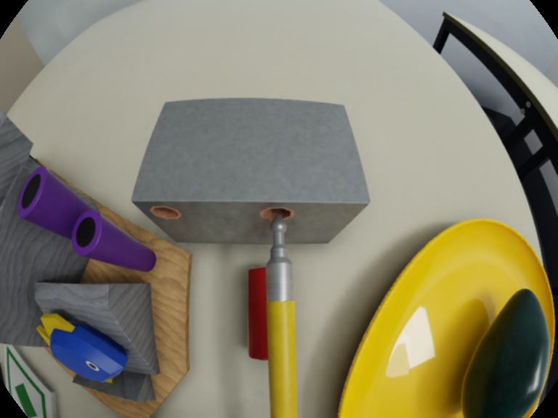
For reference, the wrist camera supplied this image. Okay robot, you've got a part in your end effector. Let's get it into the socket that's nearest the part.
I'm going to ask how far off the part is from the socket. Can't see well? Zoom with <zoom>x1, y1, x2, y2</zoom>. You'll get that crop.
<zoom>230, 190, 330, 290</zoom>
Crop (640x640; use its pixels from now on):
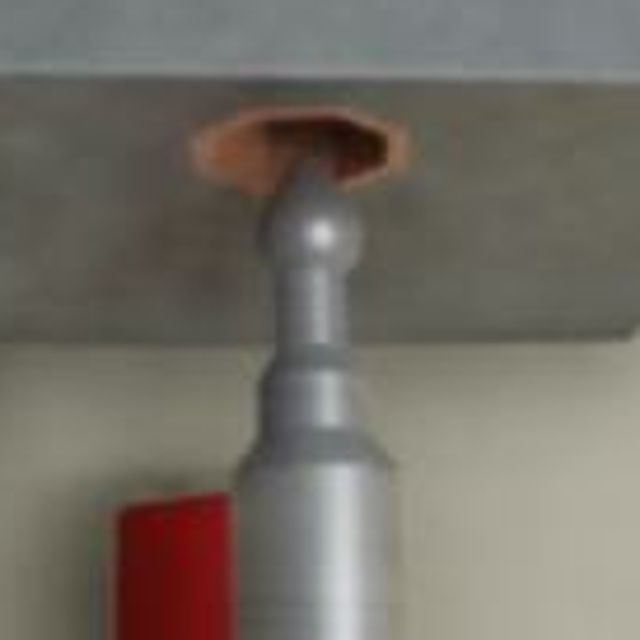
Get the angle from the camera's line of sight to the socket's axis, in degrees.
67 degrees
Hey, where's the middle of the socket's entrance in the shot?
[300, 153]
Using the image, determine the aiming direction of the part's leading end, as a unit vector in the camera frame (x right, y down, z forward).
[-0.03, -0.93, 0.36]
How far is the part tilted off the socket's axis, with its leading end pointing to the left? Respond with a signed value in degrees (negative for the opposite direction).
0
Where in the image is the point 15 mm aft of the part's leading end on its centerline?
[314, 424]
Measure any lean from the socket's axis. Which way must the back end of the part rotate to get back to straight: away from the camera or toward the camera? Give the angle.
Toward the camera, 3°
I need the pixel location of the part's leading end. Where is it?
[306, 160]
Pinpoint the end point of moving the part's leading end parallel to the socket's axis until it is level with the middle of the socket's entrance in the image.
[306, 149]
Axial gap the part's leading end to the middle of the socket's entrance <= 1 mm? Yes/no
Yes
